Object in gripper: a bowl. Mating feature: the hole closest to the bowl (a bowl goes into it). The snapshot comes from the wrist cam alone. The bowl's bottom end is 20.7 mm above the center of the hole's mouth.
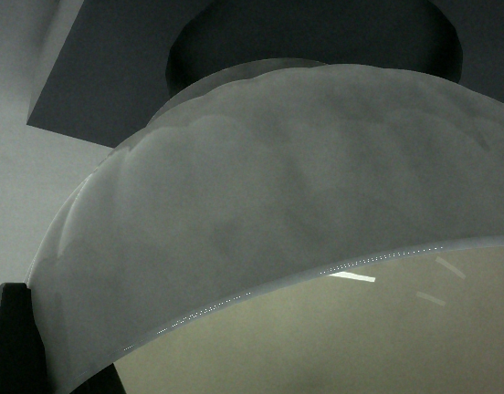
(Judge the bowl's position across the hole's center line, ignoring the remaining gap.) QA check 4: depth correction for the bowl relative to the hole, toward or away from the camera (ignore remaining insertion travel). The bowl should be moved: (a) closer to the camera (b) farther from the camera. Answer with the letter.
b

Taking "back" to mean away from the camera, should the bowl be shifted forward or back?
back

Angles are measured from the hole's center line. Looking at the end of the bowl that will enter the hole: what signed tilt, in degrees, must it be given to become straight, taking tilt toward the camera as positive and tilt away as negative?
1.9°

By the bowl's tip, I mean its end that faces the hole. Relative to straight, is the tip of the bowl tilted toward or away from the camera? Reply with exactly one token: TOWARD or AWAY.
AWAY

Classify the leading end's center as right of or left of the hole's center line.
left

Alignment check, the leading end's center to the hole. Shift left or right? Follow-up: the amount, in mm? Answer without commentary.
14.1 mm right

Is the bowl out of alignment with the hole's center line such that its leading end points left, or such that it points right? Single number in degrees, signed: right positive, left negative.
-14.1

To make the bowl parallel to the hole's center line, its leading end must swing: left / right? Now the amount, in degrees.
14.1 deg right

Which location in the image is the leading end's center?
(252, 142)

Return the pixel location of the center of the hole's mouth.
(311, 80)

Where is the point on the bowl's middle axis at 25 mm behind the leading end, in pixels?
(281, 232)

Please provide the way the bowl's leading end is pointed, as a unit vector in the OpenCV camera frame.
[-0.21, -0.81, 0.55]

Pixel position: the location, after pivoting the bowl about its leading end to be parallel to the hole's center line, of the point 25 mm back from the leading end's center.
(252, 238)

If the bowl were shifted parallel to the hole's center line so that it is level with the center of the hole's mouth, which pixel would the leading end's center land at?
(252, 71)
